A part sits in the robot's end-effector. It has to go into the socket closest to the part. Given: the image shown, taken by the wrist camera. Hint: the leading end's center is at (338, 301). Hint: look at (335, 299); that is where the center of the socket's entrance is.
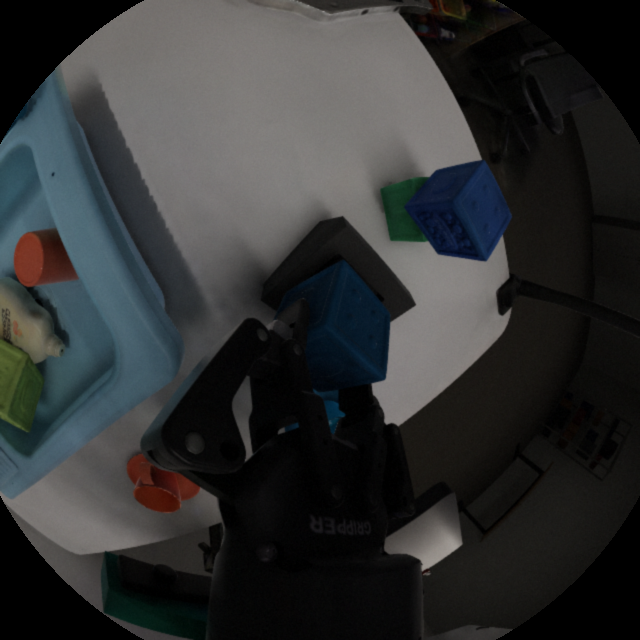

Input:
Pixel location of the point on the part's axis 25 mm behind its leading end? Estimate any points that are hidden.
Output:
(331, 329)

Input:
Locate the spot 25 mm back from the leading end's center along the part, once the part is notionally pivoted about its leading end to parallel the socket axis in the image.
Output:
(341, 326)

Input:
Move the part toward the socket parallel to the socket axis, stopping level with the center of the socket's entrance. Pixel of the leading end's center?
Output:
(336, 291)

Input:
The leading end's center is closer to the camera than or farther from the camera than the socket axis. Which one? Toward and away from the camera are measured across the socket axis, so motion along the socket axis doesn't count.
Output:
Closer

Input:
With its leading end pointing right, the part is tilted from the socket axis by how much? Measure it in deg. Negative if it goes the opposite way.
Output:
16.4

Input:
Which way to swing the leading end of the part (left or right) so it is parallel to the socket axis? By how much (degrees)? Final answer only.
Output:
16.4 deg left

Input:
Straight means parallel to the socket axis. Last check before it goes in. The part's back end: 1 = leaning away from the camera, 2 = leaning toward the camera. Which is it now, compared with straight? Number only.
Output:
1

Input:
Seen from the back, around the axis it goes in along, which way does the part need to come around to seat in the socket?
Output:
Counterclockwise
